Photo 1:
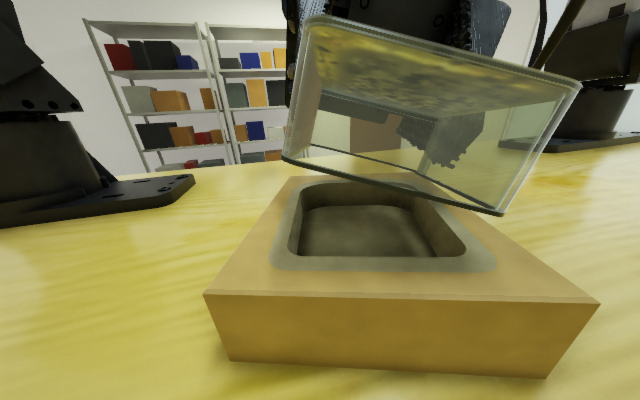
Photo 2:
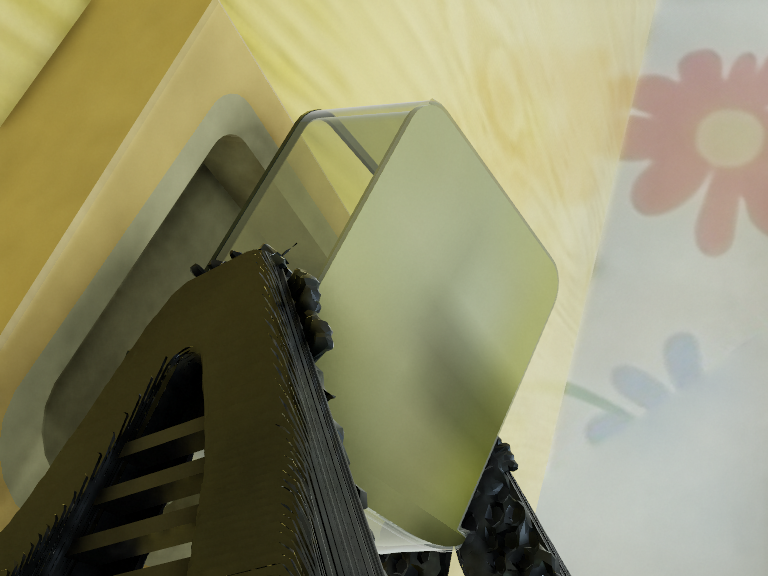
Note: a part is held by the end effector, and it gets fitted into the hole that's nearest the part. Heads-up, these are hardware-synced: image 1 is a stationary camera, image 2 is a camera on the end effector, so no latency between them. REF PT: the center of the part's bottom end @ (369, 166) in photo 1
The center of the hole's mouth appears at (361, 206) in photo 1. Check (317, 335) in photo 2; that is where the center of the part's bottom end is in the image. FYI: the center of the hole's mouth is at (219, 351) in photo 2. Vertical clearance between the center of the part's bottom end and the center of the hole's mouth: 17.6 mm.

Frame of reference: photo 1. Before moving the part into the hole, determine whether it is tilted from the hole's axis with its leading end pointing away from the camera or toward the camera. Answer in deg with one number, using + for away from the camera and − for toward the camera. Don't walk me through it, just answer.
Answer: -7.6

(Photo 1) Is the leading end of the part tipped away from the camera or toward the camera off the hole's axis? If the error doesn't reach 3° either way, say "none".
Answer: Toward

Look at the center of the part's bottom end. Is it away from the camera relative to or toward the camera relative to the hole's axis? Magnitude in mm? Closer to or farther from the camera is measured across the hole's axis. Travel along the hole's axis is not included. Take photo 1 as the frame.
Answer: Toward, 6.1 mm

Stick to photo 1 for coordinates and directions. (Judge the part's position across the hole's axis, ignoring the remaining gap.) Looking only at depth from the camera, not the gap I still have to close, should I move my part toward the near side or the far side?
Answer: Toward the far side.

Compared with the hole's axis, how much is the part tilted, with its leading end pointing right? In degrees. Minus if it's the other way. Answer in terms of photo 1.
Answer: -15.5

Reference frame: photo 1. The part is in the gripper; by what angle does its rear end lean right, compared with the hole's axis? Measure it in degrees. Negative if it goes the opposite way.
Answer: 15.5
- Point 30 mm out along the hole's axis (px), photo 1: (363, 126)
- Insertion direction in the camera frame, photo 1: [0.06, 0.92, 0.40]
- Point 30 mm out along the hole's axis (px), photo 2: (372, 392)
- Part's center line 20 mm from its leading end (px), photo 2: (408, 356)
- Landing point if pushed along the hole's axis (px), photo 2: (231, 314)
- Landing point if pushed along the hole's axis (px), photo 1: (367, 213)

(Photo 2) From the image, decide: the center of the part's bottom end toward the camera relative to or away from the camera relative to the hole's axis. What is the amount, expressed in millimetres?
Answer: Away, 0.5 mm
